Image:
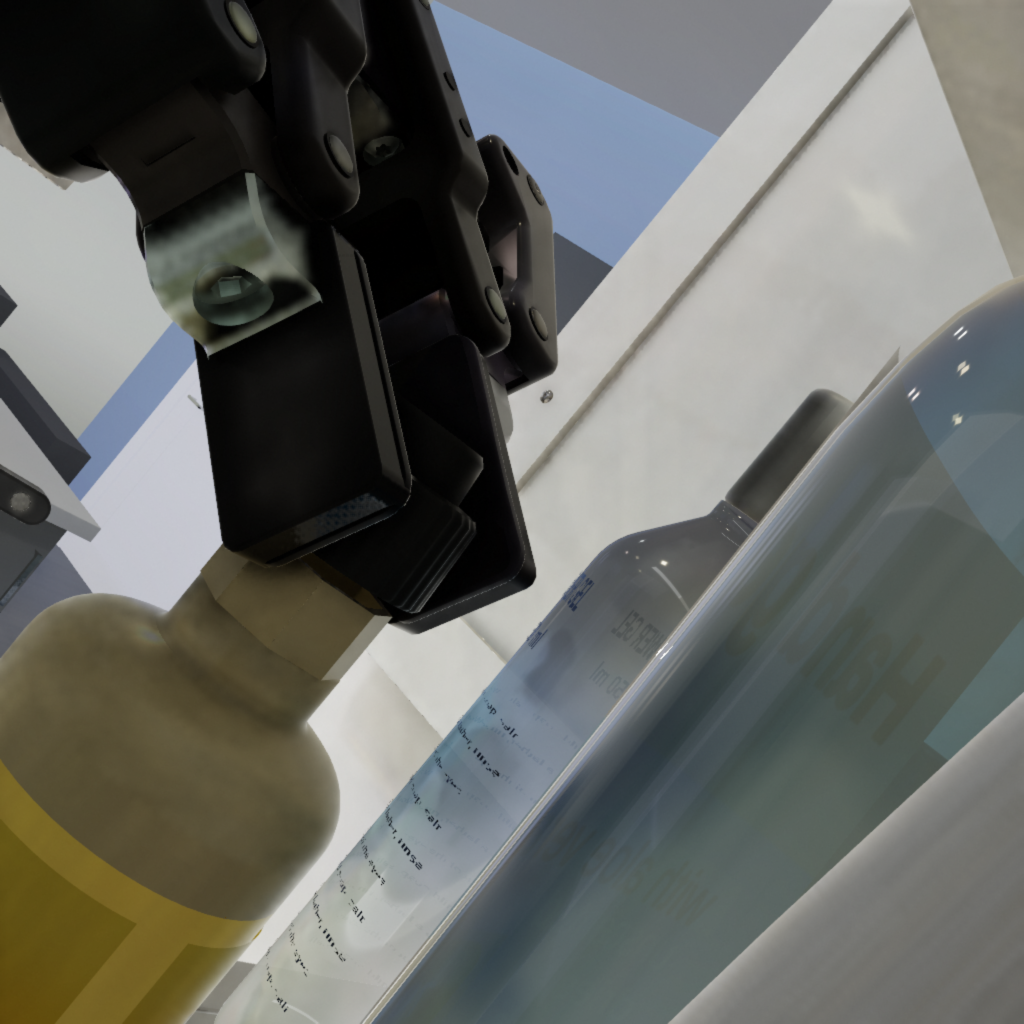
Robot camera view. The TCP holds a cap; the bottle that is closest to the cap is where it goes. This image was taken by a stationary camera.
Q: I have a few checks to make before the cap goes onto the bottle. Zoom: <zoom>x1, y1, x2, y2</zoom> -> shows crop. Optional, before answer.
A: <zoom>180, 310, 550, 680</zoom>
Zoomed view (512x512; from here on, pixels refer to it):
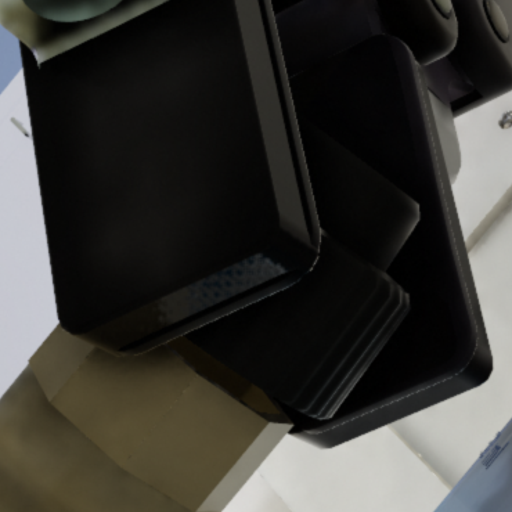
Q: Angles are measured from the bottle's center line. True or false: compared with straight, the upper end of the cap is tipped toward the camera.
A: False
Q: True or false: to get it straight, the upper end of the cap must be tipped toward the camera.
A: True
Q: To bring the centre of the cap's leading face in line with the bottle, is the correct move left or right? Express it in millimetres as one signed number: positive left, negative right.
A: -0.5
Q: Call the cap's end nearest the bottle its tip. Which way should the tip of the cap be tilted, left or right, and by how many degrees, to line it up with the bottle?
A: Left, 2.9 degrees
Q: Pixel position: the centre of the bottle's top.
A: (198, 349)
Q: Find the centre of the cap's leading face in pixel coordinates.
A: (206, 331)
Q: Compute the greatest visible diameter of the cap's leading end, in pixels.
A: 304
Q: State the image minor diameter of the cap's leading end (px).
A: 32
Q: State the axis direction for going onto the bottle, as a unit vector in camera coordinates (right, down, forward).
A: [-0.64, 0.77, 0.03]
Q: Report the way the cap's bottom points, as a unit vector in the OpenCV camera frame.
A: [-0.59, 0.80, 0.00]
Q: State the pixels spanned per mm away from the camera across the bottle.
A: 1.6
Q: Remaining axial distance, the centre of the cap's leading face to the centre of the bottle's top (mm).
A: 1.8 mm
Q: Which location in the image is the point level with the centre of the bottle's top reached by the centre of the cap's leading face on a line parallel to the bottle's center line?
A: (193, 346)
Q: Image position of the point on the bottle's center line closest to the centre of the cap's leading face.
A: (211, 334)
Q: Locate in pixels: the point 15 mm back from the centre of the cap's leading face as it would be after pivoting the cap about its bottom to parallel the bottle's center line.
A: (311, 203)
